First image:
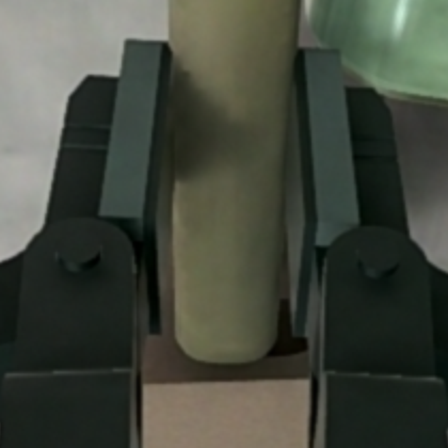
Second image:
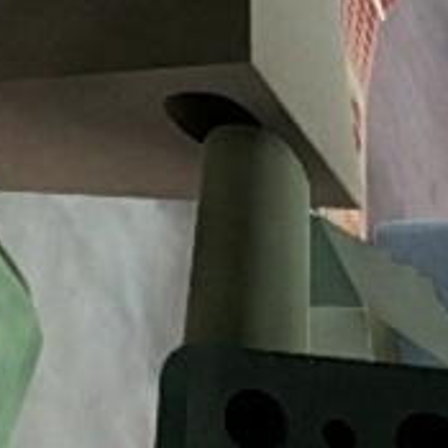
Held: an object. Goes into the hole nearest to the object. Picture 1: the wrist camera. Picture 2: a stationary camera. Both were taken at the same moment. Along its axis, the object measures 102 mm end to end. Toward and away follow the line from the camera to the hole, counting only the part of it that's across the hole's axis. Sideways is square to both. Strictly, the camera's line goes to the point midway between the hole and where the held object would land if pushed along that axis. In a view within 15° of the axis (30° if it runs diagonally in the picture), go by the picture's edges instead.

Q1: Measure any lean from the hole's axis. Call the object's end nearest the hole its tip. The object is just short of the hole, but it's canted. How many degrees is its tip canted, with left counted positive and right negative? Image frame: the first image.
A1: +7°
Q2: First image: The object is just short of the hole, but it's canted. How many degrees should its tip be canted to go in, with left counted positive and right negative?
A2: -7°
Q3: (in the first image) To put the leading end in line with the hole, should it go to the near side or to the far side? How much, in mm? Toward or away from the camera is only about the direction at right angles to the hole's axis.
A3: Far side, 2.2 mm
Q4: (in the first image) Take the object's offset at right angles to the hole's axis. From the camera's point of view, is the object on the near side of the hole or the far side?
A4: The near side.
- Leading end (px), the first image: (226, 337)
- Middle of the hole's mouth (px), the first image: (273, 327)
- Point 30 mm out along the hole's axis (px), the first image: (259, 203)
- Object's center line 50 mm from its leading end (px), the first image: (231, 107)
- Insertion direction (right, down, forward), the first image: [0.02, 0.68, 0.73]
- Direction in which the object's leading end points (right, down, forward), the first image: [-0.10, 0.69, 0.72]
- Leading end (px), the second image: (255, 154)
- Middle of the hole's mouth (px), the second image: (214, 121)
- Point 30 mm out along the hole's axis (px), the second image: (210, 306)
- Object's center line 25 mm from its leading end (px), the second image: (248, 298)
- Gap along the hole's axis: 1.4 mm
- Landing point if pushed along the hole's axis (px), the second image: (255, 147)
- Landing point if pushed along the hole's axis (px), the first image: (227, 342)
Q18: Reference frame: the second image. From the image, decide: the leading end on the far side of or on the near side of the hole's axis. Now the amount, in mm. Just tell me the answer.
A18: Far side, 6.4 mm
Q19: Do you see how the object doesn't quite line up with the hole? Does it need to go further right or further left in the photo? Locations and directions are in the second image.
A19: It needs to go further left.
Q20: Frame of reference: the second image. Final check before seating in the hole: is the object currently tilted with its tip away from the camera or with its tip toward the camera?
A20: It is tilted with its tip 6° away from the camera.
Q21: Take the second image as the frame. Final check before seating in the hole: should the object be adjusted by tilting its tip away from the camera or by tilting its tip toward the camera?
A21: It should be adjusted by tilting its tip 6° toward the camera.
